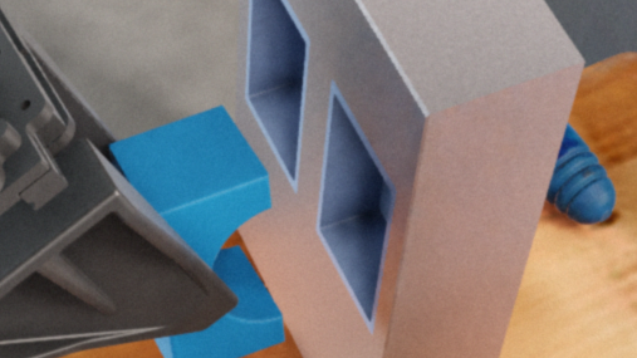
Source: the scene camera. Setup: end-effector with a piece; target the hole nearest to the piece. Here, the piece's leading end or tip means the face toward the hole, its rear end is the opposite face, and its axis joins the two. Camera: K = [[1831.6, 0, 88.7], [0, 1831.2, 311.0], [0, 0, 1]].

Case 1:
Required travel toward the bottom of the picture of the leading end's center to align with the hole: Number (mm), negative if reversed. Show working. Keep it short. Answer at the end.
Leading end at [254, 225], hole at [352, 212]
Gap along the axis ≈ 28.5 mm
Pushed straight in, it lands at [357, 190]
Its miss has a component of 19.5 px toward the top of the picture
Scale that way ≈ 3.87 px/mm
Offset = 19.5 / 3.87 = 5.0 mm
Answer: 5.0
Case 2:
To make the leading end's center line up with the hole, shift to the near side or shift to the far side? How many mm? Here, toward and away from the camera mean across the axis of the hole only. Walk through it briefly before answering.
Leading end at [254, 225], hole at [352, 212]
Gap along the axis ≈ 28.5 mm
Pushed straight in, it lands at [357, 190]
Its miss has a component of 11.1 px to the near side
Scale that way ≈ 1.16 px/mm
Offset = 11.1 / 1.16 = 9.6 mm
Answer: 9.6 mm to the far side
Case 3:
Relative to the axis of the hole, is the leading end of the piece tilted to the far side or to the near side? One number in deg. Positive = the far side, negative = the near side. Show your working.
Leading end at [254, 225]
10 mm back along its center line: [218, 238]
If it were straight, that would be at [218, 238]
The difference has a component of 0.1 px to the far side
At about 0.88 px/mm, that's 0.1 / 0.88 = 0.1 mm
Its rear end leans asin(0.1 / 10) = 1° that way, so its leading end points to the near side
Answer: -1
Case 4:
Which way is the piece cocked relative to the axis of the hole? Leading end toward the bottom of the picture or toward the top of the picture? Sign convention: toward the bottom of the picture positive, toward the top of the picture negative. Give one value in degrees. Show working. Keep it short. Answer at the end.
Leading end at [254, 225]
10 mm back along its center line: [218, 238]
If it were straight, that would be at [218, 238]
The difference has a component of 0.4 px toward the bottom of the picture
At about 3.95 px/mm, that's 0.4 / 3.95 = 0.1 mm
Its rear end leans asin(0.1 / 10) = 1° that way, so its leading end points toward the top of the picture
Answer: -1
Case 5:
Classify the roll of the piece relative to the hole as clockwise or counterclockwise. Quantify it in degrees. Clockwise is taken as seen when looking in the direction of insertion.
14° counterclockwise
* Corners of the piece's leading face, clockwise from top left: [221, 103], [269, 175], [286, 342], [241, 269]
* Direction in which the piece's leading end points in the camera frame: [0.93, -0.33, 0.14]
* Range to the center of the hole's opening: 48.4 cm
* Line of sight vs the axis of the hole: 73°
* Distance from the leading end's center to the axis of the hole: 10.9 mm
